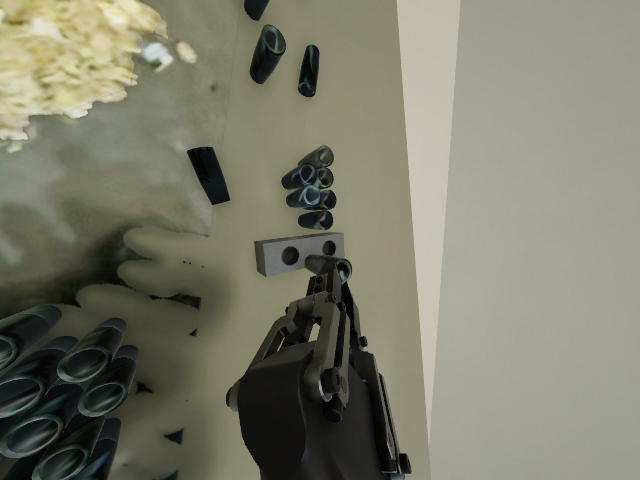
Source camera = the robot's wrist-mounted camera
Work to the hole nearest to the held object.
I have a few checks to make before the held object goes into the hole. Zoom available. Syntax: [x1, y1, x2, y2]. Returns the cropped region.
[250, 210, 350, 310]
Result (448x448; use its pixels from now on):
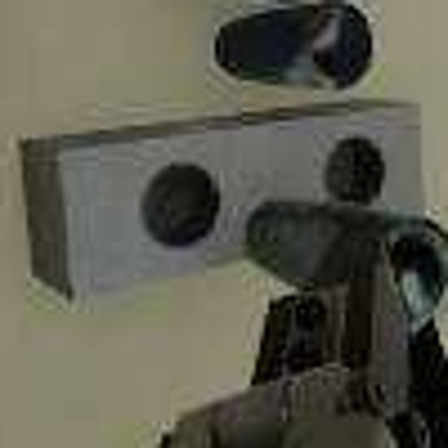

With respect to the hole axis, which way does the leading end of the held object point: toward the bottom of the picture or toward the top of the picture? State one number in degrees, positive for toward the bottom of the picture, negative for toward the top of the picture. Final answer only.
-0.3

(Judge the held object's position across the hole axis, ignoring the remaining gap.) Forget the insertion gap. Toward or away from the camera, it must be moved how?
Toward the camera

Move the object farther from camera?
No
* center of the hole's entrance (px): [182, 205]
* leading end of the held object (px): [277, 234]
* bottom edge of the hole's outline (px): [169, 246]
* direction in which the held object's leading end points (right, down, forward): [-0.56, -0.06, 0.83]

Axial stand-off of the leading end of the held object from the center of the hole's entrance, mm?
Hard to tell at this size: roughly 12 to 36 mm. A closer look would settle it.
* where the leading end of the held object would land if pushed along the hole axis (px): [225, 219]
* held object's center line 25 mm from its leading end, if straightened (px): [336, 252]
